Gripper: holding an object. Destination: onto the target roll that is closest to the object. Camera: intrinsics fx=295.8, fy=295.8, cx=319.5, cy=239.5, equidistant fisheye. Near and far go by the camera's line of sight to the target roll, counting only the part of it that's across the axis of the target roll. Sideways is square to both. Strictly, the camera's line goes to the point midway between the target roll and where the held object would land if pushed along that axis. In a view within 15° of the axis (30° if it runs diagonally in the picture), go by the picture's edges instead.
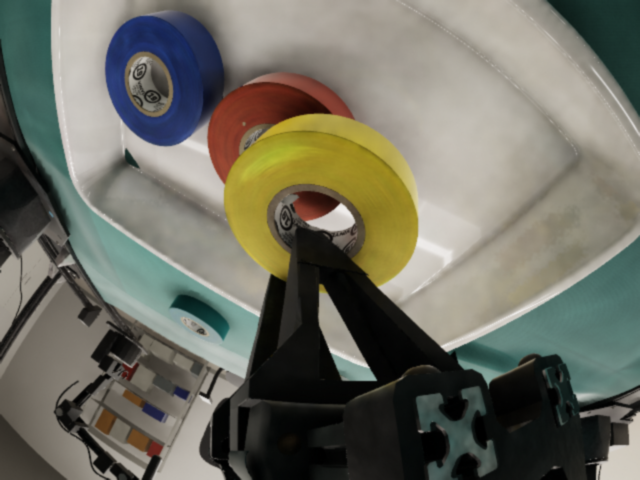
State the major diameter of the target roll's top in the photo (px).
159
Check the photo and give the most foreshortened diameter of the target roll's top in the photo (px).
125
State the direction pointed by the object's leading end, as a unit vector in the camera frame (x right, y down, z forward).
[0.25, -0.65, 0.72]
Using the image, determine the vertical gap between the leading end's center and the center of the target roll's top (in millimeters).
14.6
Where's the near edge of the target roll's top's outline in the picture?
[310, 95]
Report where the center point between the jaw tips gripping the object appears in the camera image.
[296, 256]
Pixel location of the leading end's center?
[326, 201]
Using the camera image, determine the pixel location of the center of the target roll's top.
[273, 160]
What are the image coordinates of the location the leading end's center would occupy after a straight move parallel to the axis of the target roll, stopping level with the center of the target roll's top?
[335, 182]
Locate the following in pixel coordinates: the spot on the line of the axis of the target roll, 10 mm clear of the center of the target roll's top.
[264, 171]
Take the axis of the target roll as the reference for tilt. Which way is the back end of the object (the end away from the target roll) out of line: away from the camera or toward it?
Toward it
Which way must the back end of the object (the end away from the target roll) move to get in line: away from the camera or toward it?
Away from the camera
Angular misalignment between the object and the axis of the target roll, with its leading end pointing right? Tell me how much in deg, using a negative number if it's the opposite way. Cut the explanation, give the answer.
-0.3
